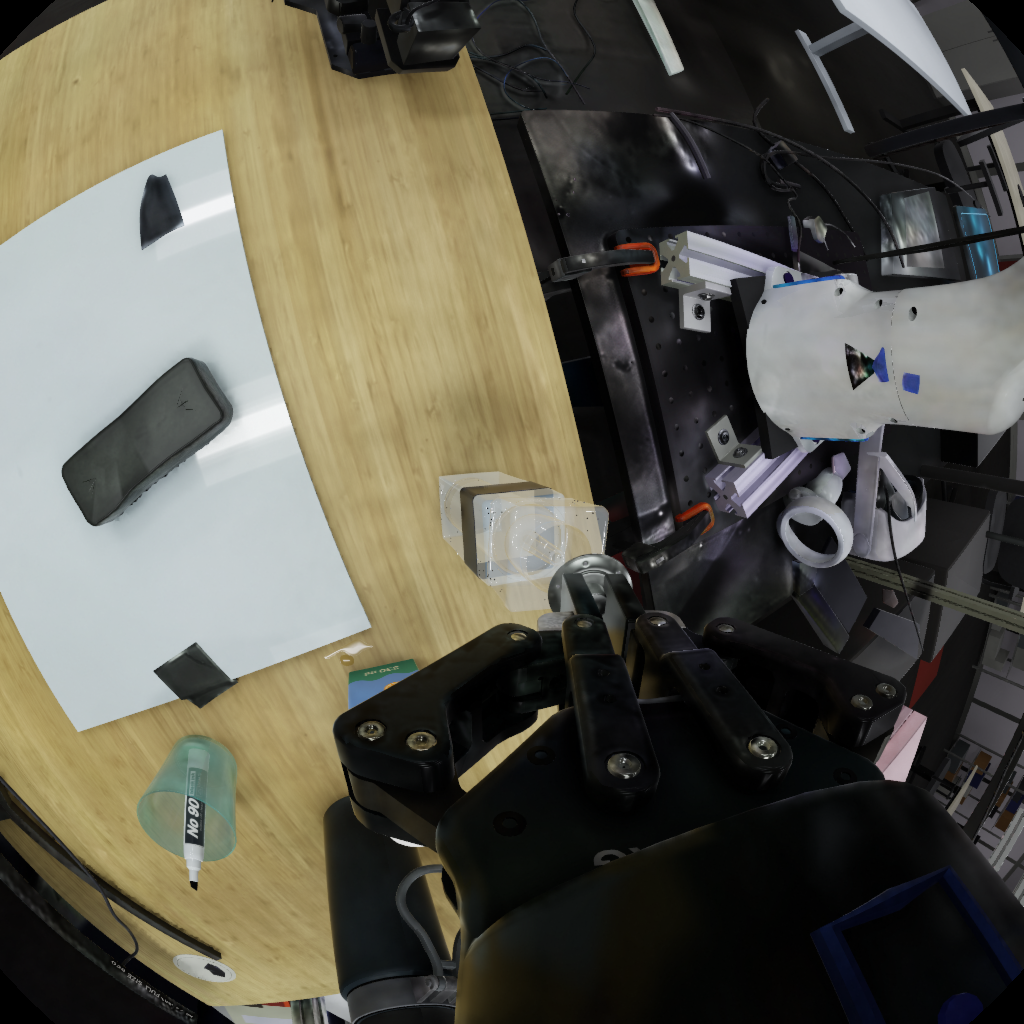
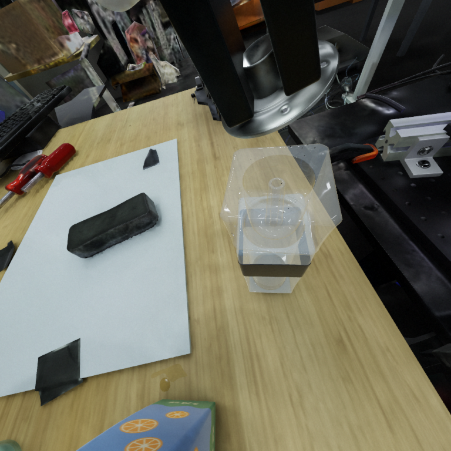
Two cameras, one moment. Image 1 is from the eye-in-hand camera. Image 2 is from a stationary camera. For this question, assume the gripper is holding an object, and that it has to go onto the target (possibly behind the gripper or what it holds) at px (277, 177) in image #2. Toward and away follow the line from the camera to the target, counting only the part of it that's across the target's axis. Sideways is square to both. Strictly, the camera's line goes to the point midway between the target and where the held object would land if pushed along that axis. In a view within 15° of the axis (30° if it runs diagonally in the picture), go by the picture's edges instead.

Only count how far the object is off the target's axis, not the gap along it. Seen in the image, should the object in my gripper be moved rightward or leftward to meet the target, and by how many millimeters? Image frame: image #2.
Rightward, 3.6 mm
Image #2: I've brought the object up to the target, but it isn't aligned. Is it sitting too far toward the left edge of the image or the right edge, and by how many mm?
The left edge, 3.6 mm
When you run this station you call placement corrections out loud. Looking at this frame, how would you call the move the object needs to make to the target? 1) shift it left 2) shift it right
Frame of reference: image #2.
2
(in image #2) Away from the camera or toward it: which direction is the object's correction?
Away from the camera.
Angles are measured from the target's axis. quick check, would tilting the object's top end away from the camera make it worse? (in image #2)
no
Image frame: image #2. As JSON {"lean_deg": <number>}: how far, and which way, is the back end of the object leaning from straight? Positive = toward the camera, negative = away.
{"lean_deg": 10.0}
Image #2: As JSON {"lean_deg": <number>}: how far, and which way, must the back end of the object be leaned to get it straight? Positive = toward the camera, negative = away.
{"lean_deg": -10.0}
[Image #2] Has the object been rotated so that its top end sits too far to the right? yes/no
no
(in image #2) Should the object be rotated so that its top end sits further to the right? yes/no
yes
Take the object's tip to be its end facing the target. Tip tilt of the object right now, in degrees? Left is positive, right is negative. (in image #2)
-18.4°
